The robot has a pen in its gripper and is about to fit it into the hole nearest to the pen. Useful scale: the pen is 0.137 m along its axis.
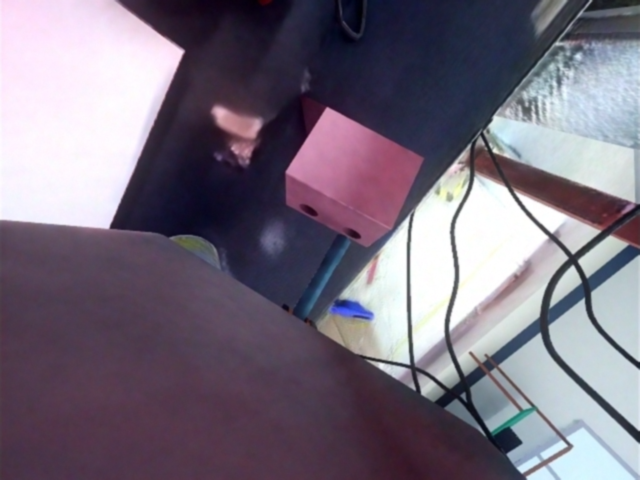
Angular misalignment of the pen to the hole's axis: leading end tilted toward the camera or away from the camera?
away
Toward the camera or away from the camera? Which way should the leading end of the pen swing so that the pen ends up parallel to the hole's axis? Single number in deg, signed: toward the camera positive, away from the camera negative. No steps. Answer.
5
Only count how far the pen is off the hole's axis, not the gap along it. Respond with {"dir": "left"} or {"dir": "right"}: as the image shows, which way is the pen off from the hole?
{"dir": "left"}
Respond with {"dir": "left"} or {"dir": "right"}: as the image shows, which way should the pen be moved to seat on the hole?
{"dir": "right"}
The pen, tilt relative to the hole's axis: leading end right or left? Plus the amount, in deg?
right, 3 deg
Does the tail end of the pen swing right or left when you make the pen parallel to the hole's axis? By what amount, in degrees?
right, 3 deg
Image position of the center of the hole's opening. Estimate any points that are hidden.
[351, 233]
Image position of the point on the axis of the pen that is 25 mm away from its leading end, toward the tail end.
[327, 266]
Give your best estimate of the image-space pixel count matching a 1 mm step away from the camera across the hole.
0.5
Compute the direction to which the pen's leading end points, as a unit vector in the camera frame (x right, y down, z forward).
[0.50, -0.79, 0.35]
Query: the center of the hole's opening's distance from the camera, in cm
18.7 cm
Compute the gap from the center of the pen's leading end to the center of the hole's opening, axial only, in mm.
5 mm
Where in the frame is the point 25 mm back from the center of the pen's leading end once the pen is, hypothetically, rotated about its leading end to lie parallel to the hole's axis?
[328, 268]
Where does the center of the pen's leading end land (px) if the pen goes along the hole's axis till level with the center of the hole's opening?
[347, 231]
